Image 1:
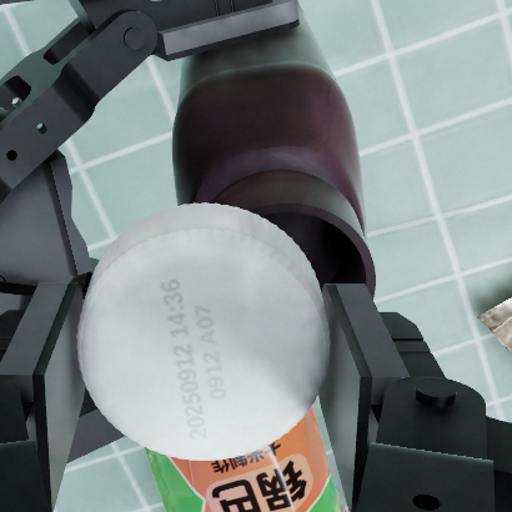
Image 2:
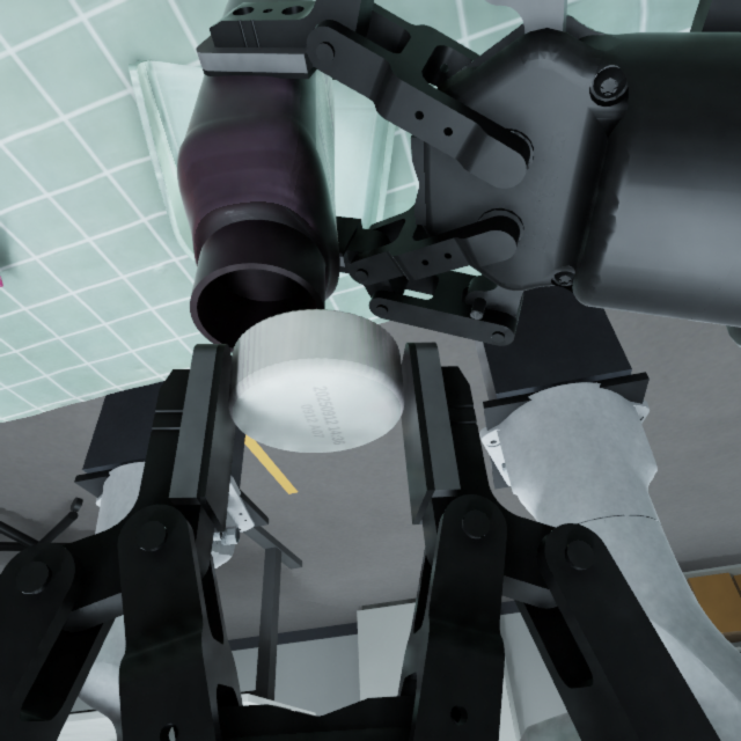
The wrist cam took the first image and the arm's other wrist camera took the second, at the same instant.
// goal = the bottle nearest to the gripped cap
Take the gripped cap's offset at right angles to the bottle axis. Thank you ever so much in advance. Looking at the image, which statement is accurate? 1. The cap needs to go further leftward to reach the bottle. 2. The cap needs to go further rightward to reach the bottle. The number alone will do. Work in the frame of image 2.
1
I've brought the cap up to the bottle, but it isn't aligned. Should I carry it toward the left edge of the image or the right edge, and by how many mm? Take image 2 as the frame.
The left edge, 15.5 mm
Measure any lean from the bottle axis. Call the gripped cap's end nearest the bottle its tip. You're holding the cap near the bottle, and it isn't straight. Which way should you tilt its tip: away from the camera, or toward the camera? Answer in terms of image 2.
away
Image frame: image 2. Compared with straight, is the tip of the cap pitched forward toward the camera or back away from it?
The tip is pitched forward toward the camera.
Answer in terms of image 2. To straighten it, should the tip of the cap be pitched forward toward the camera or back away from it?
The tip should be pitched back away from the camera.
